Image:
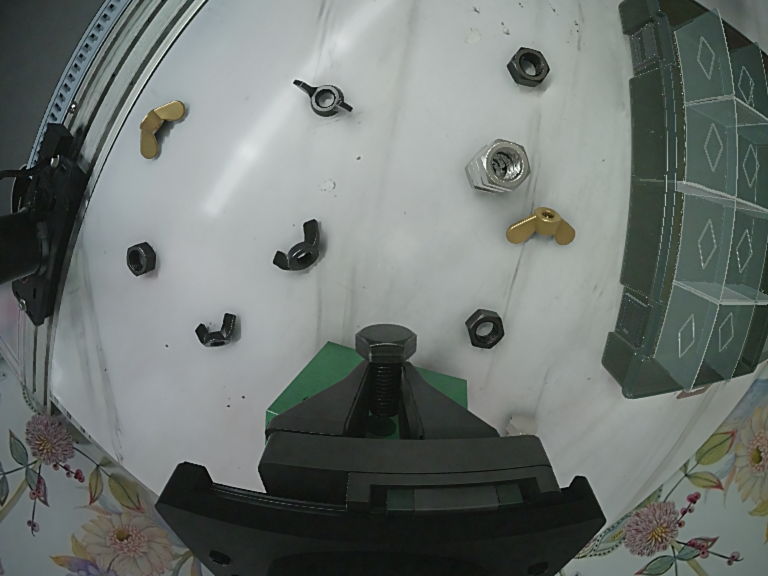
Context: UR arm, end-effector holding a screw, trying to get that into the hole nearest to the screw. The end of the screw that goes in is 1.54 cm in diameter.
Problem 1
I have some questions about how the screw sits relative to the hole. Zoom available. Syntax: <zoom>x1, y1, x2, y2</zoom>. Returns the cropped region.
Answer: <zoom>300, 280, 490, 470</zoom>
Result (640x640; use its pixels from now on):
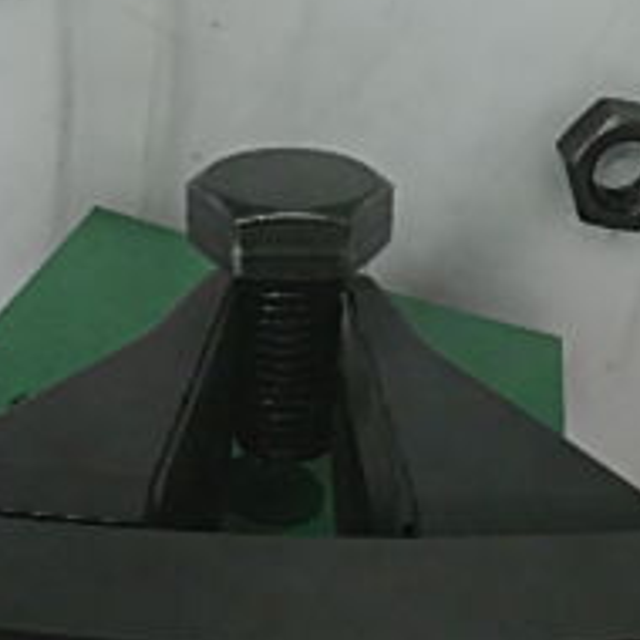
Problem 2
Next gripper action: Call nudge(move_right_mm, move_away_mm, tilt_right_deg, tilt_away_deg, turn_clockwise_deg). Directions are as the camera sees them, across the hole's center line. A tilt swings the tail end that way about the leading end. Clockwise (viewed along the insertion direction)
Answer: nudge(-0.5, 2.3, 12, -2, 0)
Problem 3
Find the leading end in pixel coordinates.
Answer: [287, 438]
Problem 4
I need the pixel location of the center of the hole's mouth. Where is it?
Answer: [270, 489]
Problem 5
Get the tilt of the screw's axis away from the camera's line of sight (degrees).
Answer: 56°
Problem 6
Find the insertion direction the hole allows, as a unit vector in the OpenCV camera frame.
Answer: [-0.21, 0.94, 0.29]
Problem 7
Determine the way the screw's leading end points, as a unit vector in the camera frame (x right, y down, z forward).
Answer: [-0.01, 0.97, 0.23]
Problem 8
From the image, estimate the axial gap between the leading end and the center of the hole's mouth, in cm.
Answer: 1.17 cm
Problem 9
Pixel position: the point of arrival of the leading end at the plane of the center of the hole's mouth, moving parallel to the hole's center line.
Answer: [270, 499]
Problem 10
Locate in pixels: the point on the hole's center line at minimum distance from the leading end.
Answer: [287, 428]
